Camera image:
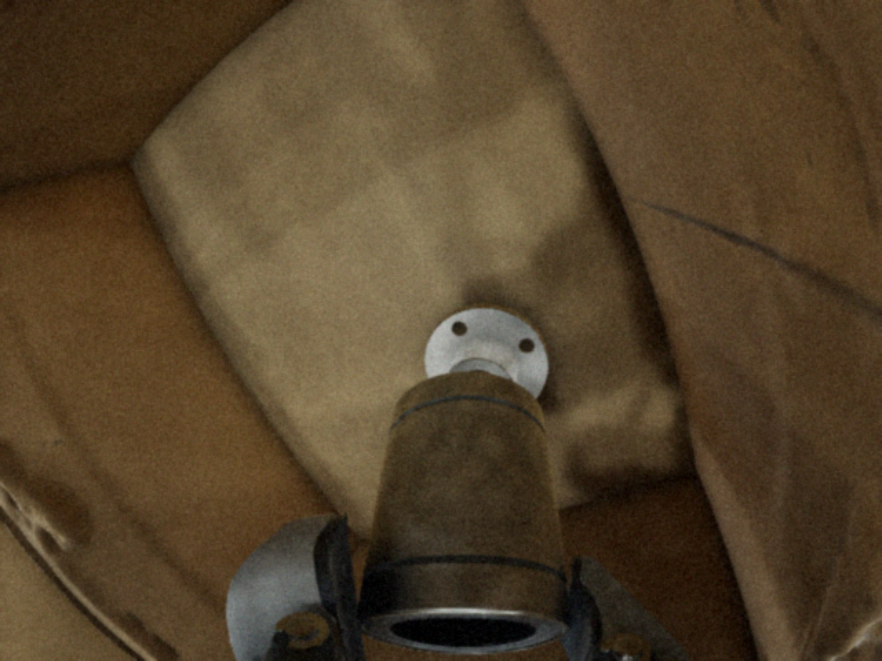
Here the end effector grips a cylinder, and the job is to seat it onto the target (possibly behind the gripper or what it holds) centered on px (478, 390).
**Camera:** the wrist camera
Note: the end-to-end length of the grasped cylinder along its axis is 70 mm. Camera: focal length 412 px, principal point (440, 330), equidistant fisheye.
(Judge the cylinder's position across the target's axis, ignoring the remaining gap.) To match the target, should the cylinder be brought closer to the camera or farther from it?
Farther

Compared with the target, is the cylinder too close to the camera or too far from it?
Too close

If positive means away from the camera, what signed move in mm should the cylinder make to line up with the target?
+1.6 mm

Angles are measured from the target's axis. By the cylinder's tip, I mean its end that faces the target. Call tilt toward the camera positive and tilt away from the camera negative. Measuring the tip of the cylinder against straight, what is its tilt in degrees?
+10°

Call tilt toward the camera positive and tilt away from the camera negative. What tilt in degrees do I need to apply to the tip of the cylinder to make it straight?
-10°

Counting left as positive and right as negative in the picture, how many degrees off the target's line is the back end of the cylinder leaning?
-12°

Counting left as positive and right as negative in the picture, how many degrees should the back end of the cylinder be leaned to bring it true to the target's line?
12°

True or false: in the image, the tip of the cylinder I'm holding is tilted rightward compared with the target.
False
